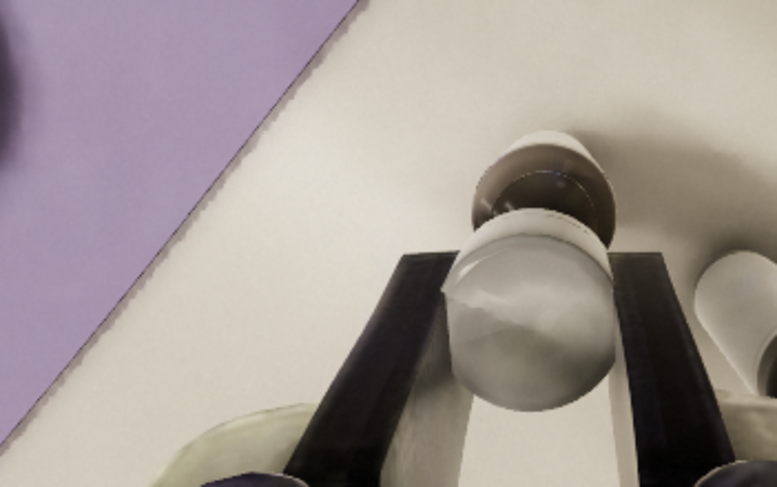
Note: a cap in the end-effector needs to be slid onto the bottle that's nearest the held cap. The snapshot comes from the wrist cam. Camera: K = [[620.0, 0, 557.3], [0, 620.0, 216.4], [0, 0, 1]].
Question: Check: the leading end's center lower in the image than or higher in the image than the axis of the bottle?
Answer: Lower

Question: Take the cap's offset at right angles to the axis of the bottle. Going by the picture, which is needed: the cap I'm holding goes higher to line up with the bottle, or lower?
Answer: higher

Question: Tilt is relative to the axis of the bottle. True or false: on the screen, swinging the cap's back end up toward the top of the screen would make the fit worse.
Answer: False

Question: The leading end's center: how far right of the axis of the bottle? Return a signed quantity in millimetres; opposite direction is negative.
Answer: -1.0

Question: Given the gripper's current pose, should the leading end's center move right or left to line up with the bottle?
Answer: Right
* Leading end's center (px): (534, 288)
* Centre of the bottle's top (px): (543, 228)
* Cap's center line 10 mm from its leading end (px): (530, 316)
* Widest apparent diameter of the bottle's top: 108 px
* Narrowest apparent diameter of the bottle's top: 105 px
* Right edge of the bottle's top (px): (597, 228)
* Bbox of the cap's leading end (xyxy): [452, 208, 615, 363]
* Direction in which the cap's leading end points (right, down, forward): [0.01, -0.22, 0.98]
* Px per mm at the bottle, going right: 6.7

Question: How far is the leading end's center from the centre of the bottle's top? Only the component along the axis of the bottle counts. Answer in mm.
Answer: Can't tell exactly from nearly end-on: probably 10 to 21 mm. A look from the side would help.
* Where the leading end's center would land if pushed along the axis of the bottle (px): (536, 264)
